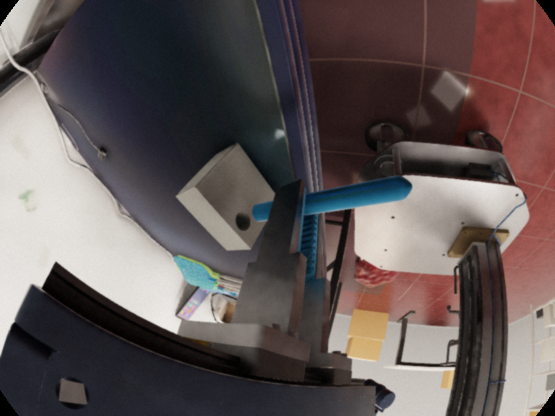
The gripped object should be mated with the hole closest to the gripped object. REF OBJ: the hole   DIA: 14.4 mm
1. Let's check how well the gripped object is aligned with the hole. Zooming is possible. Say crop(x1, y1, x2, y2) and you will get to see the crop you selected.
crop(200, 170, 300, 270)
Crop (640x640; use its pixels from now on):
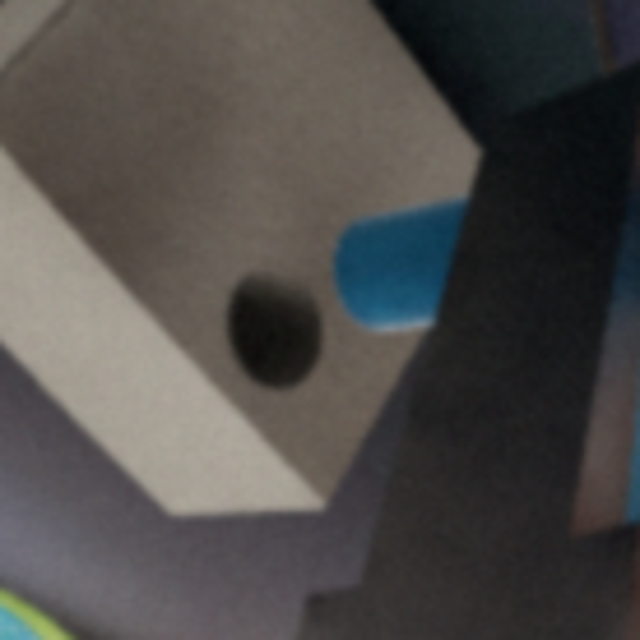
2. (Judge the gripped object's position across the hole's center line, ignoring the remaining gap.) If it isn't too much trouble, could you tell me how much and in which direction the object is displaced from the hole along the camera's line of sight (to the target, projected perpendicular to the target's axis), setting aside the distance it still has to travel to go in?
4.4 mm toward the camera
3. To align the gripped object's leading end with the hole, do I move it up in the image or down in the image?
Down
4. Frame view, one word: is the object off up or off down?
up
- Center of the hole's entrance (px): (275, 327)
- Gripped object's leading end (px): (372, 274)
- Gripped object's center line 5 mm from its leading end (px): (408, 268)
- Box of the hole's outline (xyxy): [227, 266, 322, 389]
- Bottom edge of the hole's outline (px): (288, 388)
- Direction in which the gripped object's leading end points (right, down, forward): [-0.78, 0.14, 0.61]
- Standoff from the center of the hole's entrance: 21.2 mm
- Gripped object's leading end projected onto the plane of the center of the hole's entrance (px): (241, 301)
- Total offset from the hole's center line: 5.8 mm
